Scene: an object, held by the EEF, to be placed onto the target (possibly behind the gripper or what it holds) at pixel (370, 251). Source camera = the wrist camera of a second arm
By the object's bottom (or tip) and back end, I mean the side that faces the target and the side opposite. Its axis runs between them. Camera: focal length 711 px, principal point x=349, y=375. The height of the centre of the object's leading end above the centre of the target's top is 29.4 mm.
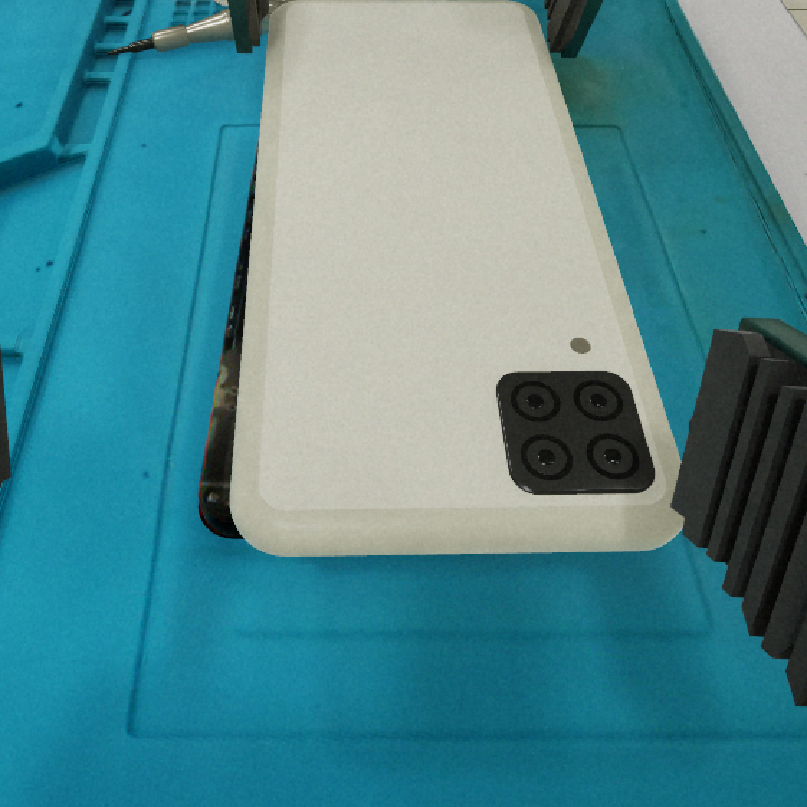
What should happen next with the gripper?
Roll the object 3° clockwise, as seen from its back end. Move the object 12.5 mm left and 14.9 mm to the far side. Then guide it straight on.
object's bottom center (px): x=423, y=211
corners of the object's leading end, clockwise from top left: x=271, y=20, x=529, y=20, x=694, y=553, x=228, y=560
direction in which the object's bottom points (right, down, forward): [-0.01, 0.57, 0.82]
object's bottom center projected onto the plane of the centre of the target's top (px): x=412, y=294
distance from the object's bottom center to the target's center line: 19.4 mm
